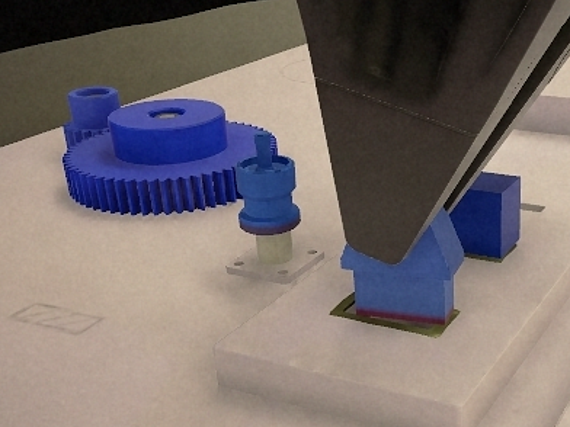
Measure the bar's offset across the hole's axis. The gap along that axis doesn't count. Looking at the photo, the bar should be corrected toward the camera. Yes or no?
No
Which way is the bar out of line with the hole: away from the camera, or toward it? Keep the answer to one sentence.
It is out of line toward the camera.
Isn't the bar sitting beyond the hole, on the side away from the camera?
No
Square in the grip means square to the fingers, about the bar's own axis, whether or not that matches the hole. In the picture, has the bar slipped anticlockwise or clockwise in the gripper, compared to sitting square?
anticlockwise
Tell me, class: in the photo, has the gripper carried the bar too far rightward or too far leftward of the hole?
It has carried it too far rightward.
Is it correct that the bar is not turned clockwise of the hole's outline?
Yes
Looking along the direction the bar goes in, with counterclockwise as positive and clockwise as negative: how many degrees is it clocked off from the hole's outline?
8°
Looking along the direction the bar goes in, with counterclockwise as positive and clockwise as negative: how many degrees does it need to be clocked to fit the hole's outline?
-8°
